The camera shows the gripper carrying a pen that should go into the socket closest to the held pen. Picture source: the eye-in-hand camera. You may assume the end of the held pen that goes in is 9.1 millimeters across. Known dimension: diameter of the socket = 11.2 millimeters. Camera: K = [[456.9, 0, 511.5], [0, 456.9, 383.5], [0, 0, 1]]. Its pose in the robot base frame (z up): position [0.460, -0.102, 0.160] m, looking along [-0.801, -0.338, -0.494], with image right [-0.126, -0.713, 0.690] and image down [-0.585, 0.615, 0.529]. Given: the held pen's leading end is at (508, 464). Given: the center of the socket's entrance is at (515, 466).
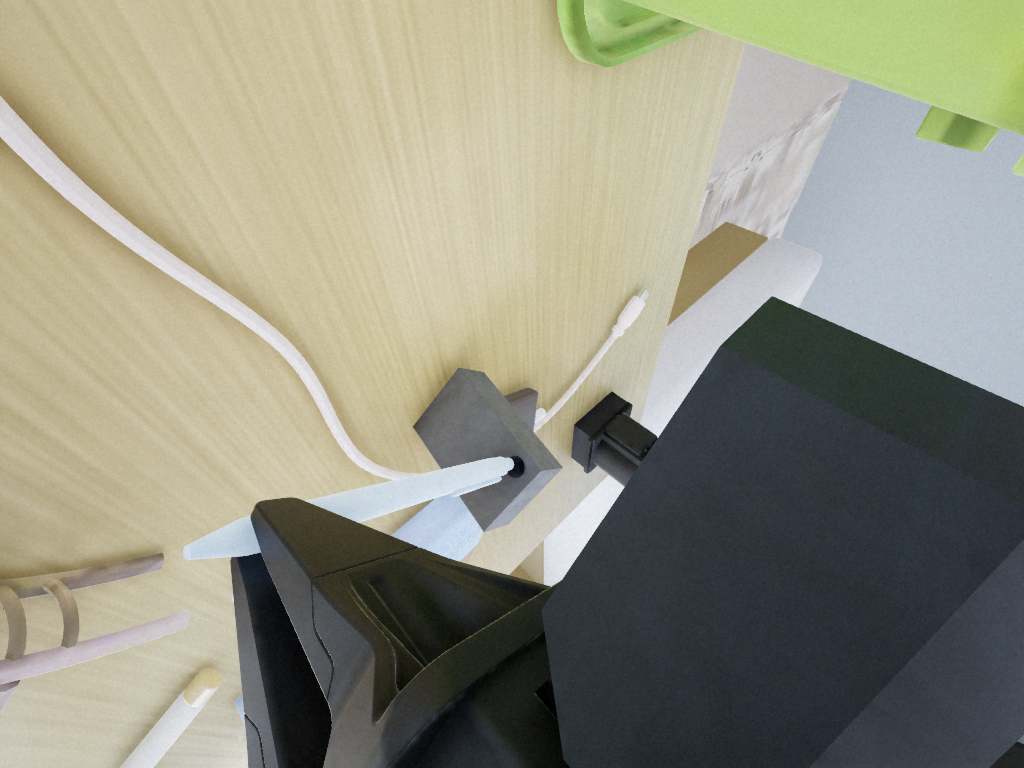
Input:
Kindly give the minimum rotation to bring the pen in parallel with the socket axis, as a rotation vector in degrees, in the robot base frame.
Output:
[-4, 5, 1]
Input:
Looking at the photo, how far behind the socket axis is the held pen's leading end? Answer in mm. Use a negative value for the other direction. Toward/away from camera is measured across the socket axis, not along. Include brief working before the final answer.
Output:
Leading end at (508, 464), socket at (515, 466)
Gap along the axis ≈ 1.5 mm
Pushed straight in, it lands at (510, 463)
Its miss has a component of 4.6 px away from the viewer
Scale that way ≈ 1.68 px/mm
Offset = 4.6 / 1.68 = 2.7 mm
Answer: 2.7
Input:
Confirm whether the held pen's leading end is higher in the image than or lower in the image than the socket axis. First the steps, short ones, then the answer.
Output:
Leading end at (508, 464), socket at (515, 466)
Gap along the axis ≈ 1.5 mm
Pushed straight in, it lands at (510, 463)
Its miss has a component of 3.7 px toward the top of the picture
Scale that way ≈ 2.03 px/mm
Offset = 3.7 / 2.03 = 1.8 mm
Answer: Higher
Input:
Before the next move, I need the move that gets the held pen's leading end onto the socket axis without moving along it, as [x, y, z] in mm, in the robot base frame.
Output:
[0.3, -0.4, 3.2]
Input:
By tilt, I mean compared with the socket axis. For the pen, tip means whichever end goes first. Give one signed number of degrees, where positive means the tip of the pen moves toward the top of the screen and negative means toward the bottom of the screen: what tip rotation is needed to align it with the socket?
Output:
-4
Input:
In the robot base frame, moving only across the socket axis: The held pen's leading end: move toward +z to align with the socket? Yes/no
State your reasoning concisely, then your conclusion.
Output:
Move toward the bottom of the picture ≈ 1.8 mm, along [-0.45, 0.57, 0.69]
Move away from the viewer ≈ -2.7 mm, along [-0.42, 0.54, -0.73]
z: 1.8 × 0.69 + -2.7 × -0.73 = 3.2 mm
Answer: Yes
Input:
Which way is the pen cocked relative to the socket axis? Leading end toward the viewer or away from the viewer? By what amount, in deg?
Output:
5° away
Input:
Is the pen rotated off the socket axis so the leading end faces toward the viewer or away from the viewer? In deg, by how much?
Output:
5° away
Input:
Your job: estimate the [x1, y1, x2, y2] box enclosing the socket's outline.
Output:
[505, 455, 524, 478]
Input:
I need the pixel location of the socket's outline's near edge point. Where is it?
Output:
(524, 465)
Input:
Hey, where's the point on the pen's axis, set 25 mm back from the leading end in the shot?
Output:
(483, 470)
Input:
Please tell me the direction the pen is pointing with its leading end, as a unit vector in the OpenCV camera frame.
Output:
[0.45, 0.03, 0.89]
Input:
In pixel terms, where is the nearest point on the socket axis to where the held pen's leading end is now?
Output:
(513, 467)
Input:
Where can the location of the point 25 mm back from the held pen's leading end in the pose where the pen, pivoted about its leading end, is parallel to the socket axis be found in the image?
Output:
(478, 467)
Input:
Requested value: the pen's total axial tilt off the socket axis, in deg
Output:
7
